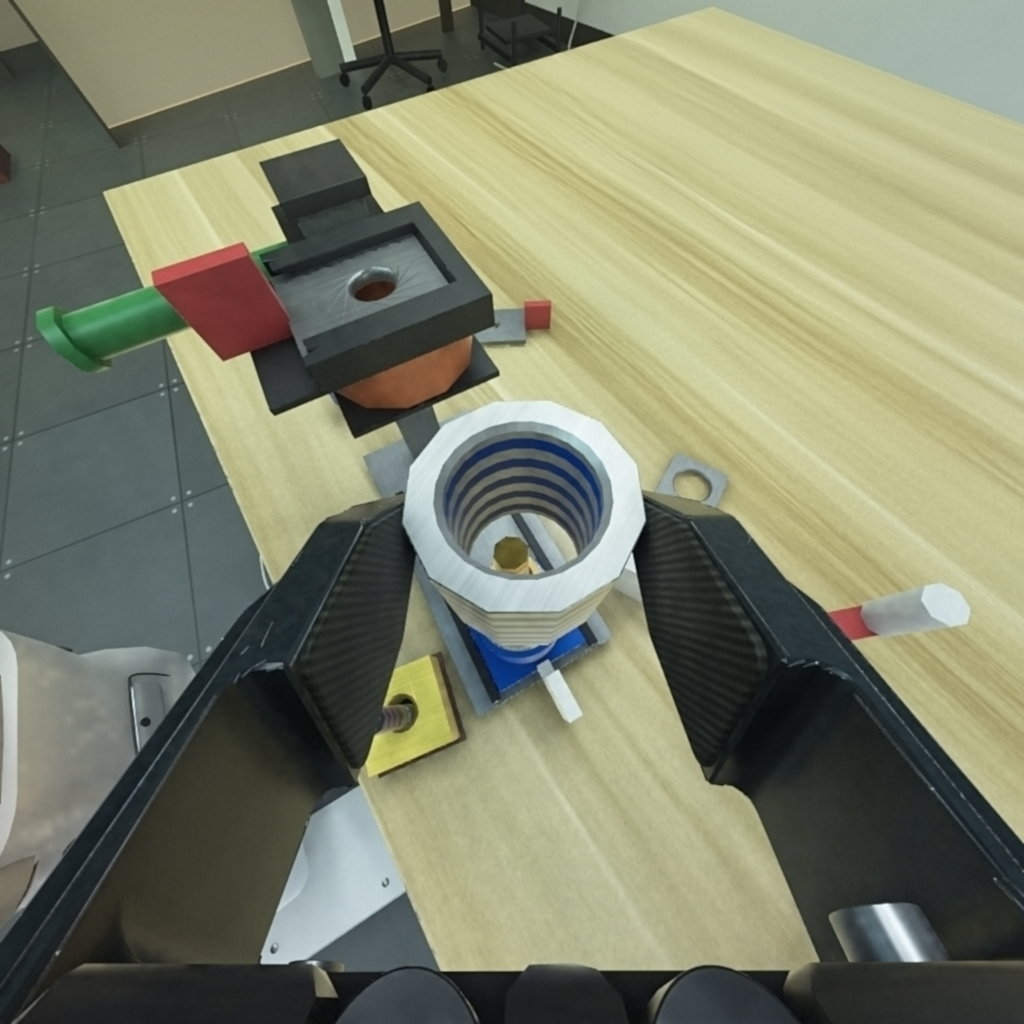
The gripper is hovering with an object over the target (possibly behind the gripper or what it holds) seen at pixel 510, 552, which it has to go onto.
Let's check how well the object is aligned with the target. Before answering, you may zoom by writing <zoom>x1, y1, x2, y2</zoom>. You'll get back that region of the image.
<zoom>430, 460, 660, 690</zoom>
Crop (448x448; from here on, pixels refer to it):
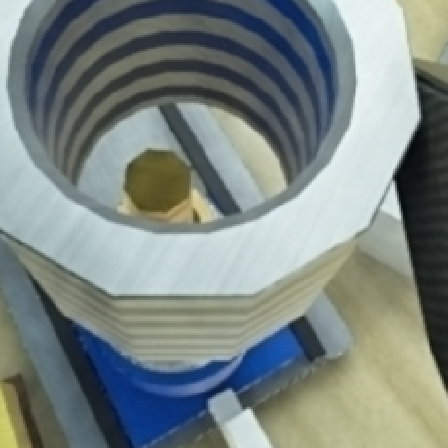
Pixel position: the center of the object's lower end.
(181, 201)
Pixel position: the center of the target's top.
(157, 180)
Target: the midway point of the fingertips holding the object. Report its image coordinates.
(179, 77)
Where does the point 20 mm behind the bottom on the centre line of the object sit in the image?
(181, 153)
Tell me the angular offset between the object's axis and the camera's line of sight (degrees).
18
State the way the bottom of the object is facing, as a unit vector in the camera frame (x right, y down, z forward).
[0.03, 0.43, 0.90]
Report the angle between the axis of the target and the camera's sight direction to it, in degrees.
19
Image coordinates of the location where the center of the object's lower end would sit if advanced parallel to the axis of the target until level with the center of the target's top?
(182, 221)
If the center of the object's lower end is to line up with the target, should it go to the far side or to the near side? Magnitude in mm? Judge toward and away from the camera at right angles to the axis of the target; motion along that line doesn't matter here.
7.5 mm to the far side
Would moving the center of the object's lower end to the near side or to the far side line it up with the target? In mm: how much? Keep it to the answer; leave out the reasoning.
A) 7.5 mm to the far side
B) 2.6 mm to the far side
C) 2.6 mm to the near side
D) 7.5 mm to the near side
A
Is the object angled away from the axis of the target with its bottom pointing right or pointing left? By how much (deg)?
1° left
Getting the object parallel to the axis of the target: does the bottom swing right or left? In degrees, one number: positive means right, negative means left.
1
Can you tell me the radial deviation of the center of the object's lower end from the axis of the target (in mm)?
8.3
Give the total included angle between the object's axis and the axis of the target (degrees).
1
